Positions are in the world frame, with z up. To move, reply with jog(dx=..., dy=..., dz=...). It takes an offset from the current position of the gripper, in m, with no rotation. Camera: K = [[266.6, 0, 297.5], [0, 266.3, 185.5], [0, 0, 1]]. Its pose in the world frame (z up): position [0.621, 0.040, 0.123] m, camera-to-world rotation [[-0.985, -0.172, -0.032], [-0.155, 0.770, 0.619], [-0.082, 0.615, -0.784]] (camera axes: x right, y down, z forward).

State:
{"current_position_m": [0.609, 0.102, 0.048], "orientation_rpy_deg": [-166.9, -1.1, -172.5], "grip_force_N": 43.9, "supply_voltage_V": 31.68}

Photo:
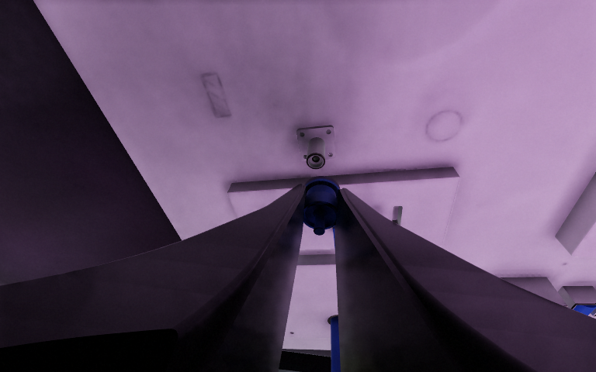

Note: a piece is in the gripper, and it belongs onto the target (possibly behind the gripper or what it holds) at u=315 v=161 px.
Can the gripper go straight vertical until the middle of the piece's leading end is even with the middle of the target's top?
jog(dx=0.000, dy=0.000, dz=-0.018)
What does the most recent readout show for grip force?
43.9 N
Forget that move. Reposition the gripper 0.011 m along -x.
jog(dx=-0.011, dy=0.000, dz=0.000)
